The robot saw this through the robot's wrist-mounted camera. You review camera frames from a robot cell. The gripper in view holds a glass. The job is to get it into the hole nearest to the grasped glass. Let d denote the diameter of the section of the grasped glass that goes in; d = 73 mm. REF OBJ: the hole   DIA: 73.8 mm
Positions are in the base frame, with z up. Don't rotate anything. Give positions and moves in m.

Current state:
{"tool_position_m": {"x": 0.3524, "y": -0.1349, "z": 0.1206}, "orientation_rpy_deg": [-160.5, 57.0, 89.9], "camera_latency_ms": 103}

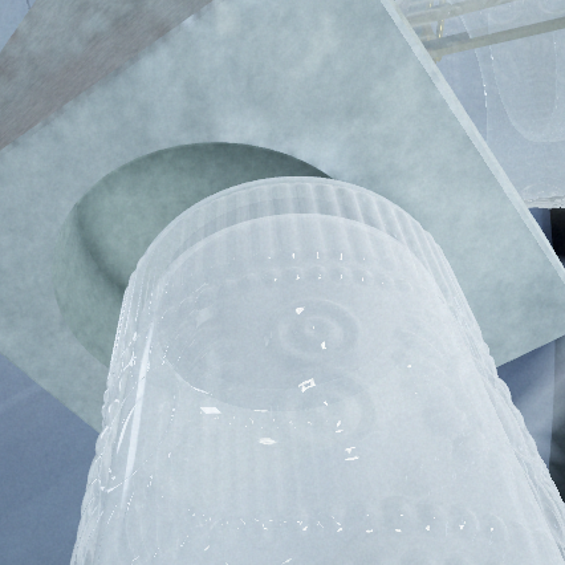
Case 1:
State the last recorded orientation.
[-160.5, 57.0, 89.9]
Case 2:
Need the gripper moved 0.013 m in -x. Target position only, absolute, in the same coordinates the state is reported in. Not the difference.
{"x": 0.3394, "y": -0.1349, "z": 0.1206}
